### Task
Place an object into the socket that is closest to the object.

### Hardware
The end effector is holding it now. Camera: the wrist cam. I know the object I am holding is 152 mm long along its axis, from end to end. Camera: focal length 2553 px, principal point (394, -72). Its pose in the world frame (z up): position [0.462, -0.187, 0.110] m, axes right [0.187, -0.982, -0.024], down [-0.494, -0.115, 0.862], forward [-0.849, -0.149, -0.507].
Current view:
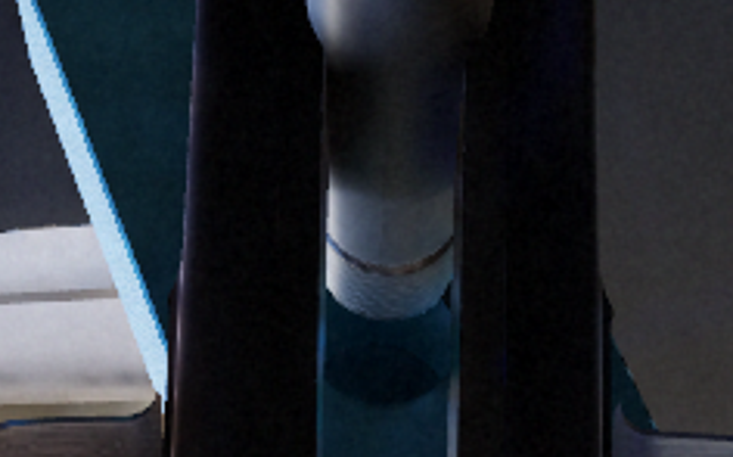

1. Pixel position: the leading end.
(385, 261)
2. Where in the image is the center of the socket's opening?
(381, 336)
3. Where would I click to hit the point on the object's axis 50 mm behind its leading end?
(399, 8)
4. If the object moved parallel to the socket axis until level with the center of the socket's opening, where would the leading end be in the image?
(384, 294)
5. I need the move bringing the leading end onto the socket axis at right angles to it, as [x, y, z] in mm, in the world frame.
[0.0, 0.1, 3.1]
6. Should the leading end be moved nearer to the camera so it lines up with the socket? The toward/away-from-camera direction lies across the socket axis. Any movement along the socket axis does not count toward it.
yes
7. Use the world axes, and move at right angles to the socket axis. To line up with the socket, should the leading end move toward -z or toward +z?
+z
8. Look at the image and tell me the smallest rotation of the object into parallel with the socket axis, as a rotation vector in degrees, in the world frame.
[-1, 8, 0]
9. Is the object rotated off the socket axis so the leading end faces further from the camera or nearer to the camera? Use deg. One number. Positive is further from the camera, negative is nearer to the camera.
9
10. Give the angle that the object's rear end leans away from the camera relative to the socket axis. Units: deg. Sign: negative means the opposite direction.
-9
